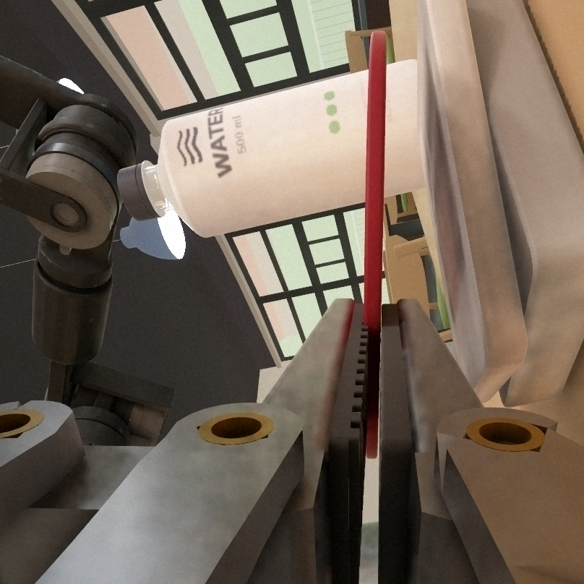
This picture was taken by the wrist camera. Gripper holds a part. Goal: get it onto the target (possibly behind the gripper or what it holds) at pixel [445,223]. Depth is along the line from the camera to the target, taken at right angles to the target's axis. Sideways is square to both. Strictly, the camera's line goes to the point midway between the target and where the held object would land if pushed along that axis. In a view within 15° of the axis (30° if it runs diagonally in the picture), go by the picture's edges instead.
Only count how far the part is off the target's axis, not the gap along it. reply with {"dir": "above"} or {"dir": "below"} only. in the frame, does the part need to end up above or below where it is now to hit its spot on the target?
{"dir": "above"}
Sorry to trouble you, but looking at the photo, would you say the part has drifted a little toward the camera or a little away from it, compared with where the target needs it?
toward
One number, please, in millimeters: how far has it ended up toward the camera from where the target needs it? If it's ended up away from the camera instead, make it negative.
+18.1 mm
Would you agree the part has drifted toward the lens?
Yes
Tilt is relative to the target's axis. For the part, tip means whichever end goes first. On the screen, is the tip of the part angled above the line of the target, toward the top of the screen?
No
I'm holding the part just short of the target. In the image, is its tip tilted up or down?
Down
